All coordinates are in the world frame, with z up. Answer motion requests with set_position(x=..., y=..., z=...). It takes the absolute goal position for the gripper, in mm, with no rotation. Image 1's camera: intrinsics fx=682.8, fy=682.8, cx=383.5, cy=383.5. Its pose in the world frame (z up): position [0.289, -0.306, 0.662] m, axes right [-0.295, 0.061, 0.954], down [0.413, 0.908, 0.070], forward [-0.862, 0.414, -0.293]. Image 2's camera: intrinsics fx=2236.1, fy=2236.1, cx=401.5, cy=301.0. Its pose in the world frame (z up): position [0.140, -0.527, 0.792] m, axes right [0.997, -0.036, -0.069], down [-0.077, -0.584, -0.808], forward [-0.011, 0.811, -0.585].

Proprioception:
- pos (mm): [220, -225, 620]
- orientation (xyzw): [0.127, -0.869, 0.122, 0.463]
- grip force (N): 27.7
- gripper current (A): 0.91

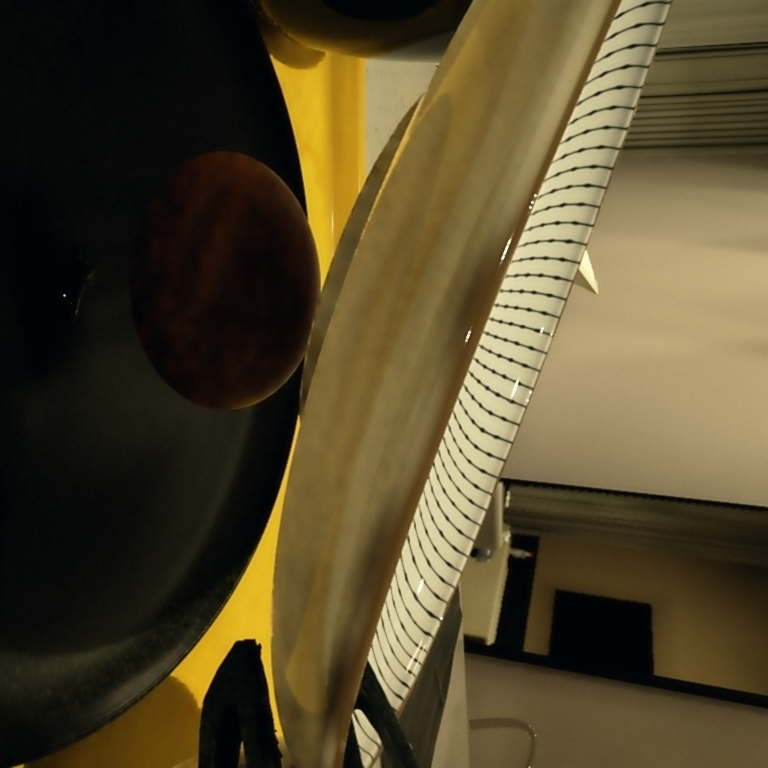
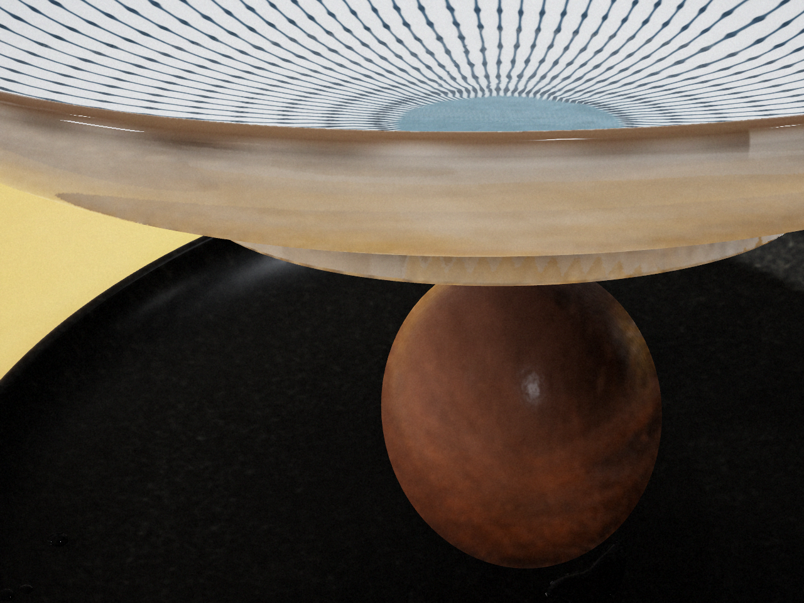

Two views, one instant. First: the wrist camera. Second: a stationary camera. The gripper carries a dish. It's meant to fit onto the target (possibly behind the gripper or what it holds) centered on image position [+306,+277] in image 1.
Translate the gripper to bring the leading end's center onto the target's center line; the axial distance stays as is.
set_position(x=221, y=-227, z=620)
